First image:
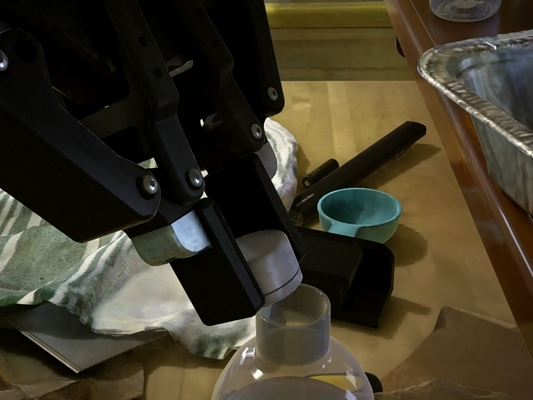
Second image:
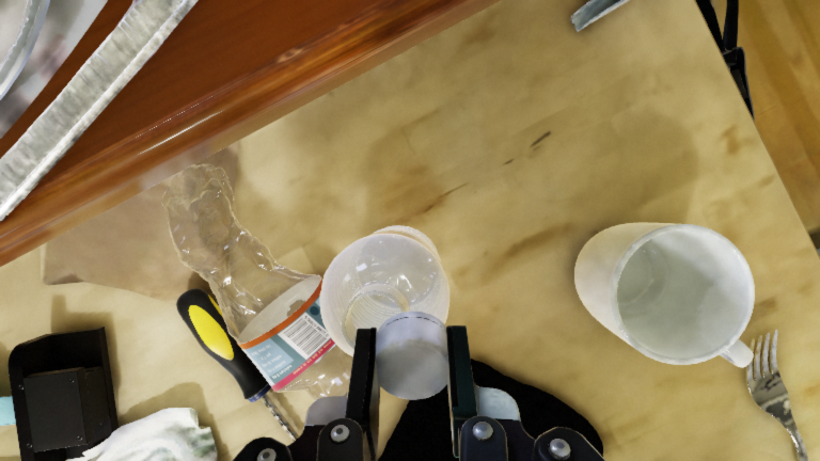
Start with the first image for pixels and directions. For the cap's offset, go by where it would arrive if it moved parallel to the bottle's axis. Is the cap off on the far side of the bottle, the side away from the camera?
No
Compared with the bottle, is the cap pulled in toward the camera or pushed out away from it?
Pulled in
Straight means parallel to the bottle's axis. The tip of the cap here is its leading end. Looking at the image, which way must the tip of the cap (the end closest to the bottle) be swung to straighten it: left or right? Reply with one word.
left
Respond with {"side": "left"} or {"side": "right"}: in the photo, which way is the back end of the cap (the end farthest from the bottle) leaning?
{"side": "left"}
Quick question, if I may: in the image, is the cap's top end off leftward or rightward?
It is off 19° leftward.
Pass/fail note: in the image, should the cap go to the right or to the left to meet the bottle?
To the right
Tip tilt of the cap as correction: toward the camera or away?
As correction, the tip should be tilted 11° away from the camera.
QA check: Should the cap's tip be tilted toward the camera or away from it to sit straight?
The tip should be tilted 11° away from the camera.
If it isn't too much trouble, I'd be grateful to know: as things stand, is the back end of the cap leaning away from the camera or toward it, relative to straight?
Away
